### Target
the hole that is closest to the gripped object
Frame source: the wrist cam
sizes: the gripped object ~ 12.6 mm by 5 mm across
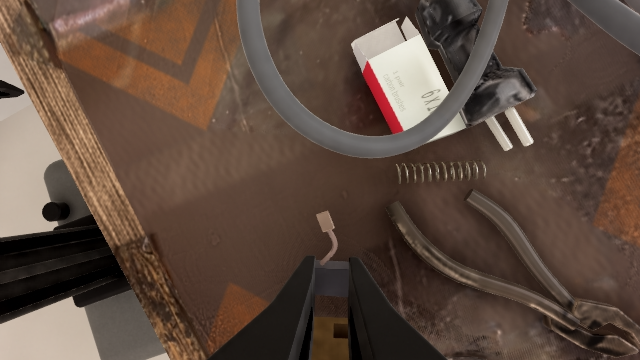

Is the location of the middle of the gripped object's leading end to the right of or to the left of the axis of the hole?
Left

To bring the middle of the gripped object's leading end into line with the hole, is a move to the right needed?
Yes

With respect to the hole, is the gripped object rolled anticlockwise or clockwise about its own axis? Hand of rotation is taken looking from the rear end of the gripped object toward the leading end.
Clockwise

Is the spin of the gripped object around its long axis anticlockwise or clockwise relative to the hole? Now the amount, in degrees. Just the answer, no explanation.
5° clockwise
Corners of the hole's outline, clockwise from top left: [333, 323], [371, 324], [373, 339], [332, 338]
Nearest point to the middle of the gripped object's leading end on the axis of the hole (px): [354, 270]
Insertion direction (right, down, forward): [0.01, 0.94, 0.35]

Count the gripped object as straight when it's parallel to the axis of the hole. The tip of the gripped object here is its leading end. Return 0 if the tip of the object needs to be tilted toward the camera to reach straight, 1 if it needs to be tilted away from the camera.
1

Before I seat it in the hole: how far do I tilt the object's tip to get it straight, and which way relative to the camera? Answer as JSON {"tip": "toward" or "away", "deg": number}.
{"tip": "away", "deg": 4}
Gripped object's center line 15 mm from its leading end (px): [331, 250]

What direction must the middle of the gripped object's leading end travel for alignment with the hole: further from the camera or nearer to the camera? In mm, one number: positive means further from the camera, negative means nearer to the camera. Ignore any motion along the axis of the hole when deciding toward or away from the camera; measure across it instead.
12.6

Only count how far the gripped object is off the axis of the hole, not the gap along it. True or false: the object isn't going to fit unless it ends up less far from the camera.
False
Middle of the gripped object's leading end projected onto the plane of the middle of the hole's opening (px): [331, 356]
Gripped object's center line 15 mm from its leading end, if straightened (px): [332, 252]
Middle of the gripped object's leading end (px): [331, 292]
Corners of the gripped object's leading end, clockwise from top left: [314, 286], [351, 288], [350, 297], [311, 295]
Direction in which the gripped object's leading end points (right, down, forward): [0.02, 0.96, 0.29]
